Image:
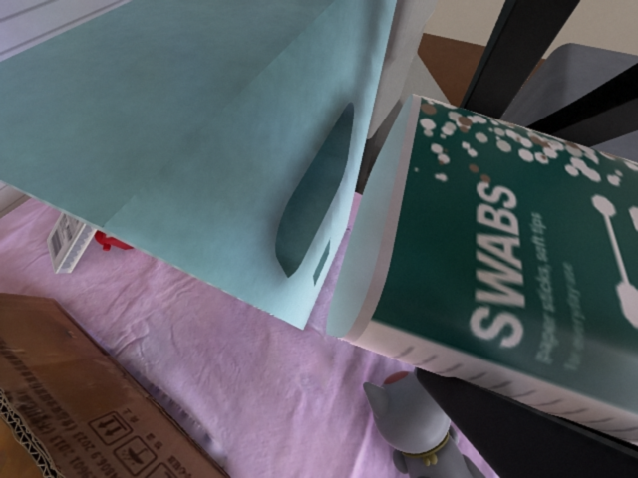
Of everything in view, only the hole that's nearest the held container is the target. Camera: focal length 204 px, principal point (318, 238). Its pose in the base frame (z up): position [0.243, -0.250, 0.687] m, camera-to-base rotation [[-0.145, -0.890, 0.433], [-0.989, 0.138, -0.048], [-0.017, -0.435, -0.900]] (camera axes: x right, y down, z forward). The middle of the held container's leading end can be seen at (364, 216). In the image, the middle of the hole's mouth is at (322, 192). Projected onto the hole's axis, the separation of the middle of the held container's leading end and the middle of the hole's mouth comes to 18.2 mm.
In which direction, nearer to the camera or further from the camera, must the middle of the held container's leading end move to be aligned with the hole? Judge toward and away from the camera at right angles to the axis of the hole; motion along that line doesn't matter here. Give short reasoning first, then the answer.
Leading end at (364, 216), hole at (322, 192)
Gap along the axis ≈ 18.2 mm
Pushed straight in, it lands at (305, 196)
Its miss has a component of 14.8 px nearer to the camera
Scale that way ≈ 0.83 px/mm
Offset = 14.8 / 0.83 = 17.8 mm
Answer: further
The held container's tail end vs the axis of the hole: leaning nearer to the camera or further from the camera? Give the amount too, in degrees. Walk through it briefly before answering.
If it were straight, the held container would be seen about 89° from end-on
It's seen about 98° from end-on
Its tail end leans 98 - 89 = 9° further from the camera, so its leading end points nearer to the camera
Answer: 9 degrees further
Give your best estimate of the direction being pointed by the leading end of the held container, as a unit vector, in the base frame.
[0.44, 0.89, 0.13]
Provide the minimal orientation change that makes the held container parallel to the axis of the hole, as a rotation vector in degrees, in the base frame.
[-6, 4, -5]
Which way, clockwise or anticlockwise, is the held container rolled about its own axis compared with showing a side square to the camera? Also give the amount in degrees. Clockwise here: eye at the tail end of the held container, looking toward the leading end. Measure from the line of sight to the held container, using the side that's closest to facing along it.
33 degrees clockwise
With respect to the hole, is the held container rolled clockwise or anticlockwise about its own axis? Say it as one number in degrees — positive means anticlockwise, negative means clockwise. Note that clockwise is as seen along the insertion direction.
1
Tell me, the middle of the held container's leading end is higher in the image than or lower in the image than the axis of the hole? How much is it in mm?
2.8 mm lower
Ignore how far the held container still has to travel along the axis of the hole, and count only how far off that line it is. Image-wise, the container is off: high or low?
Low
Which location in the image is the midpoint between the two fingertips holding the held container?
(442, 260)
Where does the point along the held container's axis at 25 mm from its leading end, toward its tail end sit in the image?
(452, 245)
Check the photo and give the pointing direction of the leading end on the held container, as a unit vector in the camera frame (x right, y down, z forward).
[-0.94, -0.33, 0.03]
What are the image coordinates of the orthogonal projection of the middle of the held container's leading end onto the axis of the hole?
(368, 208)
